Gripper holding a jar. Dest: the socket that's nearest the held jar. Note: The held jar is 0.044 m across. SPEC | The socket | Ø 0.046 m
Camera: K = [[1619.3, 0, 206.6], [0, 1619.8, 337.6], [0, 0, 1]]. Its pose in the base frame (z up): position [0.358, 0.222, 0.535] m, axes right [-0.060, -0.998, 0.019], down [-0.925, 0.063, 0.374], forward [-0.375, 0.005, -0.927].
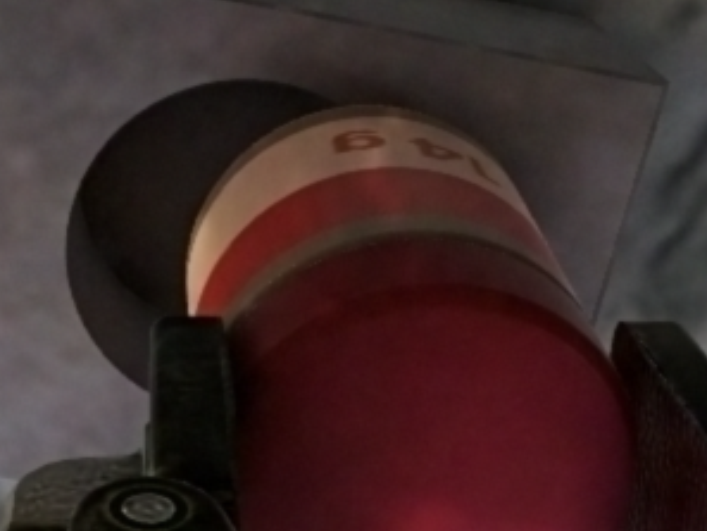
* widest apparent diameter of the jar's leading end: 337 px
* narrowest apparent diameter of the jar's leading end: 301 px

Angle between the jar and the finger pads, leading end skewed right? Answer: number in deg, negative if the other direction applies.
0
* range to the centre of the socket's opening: 20.9 cm
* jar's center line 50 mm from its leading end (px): [417, 472]

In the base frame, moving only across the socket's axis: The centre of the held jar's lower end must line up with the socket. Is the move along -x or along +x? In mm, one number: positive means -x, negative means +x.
-0.9

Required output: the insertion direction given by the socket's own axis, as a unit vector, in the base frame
[0.00, 0.00, -1.00]

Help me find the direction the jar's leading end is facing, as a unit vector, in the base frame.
[0.10, 0.01, -0.99]
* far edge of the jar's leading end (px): [385, 403]
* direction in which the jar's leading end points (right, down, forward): [-0.04, -0.46, 0.89]

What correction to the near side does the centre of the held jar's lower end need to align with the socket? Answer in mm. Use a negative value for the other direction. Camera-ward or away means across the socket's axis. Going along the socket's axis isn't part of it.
3.3

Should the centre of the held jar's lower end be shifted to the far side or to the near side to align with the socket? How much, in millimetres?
near side, 3.3 mm
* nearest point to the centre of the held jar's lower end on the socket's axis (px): [243, 262]
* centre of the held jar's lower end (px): [356, 262]

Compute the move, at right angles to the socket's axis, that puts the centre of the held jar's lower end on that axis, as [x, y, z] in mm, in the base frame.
[0.9, 14.4, 0.0]
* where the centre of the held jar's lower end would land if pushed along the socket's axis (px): [354, 254]

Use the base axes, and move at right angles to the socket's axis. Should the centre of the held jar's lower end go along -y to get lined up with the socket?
no

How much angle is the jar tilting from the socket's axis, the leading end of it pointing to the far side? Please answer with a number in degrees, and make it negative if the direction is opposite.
-6

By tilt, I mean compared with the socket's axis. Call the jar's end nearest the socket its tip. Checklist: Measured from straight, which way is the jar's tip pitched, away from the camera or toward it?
The tip is pitched 6° toward the camera.
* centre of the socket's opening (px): [242, 254]
